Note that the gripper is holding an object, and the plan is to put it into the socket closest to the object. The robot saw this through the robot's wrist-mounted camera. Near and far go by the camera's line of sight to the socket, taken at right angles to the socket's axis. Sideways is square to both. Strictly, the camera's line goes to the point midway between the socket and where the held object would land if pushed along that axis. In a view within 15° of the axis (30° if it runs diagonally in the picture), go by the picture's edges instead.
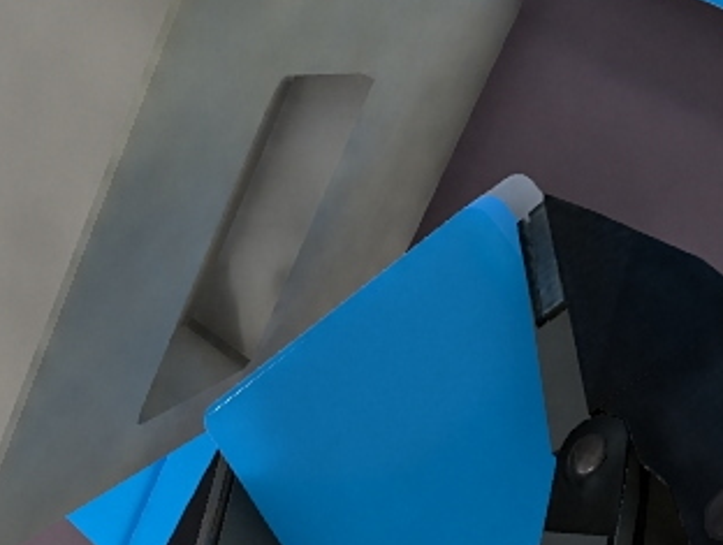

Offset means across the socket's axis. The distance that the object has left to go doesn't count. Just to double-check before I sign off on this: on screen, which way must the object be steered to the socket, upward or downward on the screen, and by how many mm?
Downward, 2.2 mm

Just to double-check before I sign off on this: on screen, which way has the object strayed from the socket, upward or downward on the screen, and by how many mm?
Upward, 2.2 mm

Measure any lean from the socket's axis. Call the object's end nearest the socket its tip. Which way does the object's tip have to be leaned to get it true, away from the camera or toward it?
Away

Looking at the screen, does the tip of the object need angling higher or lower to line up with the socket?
Lower

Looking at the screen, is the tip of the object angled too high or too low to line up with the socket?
Too high

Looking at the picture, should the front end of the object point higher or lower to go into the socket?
lower

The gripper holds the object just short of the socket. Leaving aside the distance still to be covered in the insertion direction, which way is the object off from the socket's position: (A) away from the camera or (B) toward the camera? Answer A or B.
A

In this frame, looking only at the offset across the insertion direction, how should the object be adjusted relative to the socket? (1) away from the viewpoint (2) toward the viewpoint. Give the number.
2

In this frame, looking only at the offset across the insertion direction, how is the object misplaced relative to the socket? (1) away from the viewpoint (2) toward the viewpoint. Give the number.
1
